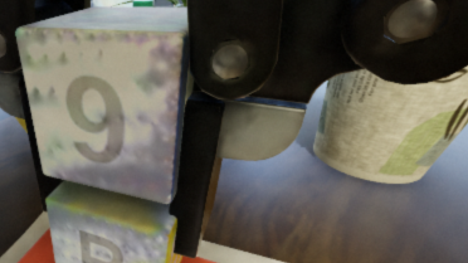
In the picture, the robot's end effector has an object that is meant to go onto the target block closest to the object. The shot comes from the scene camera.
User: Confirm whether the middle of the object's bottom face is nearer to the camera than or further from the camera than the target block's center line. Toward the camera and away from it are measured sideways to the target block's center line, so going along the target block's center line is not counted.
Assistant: further
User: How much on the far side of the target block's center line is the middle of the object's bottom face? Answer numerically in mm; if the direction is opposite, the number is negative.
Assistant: 2.3
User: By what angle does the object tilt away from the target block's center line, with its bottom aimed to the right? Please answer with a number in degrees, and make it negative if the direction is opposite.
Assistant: 1.0
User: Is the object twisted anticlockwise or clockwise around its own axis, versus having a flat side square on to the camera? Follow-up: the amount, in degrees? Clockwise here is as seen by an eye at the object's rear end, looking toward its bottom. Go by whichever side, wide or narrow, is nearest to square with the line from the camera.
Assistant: clockwise, 22.8°
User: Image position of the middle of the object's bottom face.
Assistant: [128, 157]
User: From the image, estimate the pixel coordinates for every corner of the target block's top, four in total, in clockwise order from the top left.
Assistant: [42, 198], [100, 141], [202, 162], [169, 236]
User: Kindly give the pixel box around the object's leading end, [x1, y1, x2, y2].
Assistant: [41, 123, 203, 208]
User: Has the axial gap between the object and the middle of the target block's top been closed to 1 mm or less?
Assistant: no
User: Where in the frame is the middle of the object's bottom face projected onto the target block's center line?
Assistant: [128, 162]
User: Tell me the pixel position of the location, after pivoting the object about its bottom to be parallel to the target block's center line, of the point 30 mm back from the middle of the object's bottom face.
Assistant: [129, 19]
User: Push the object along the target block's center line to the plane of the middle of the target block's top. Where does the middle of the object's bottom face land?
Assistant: [128, 173]
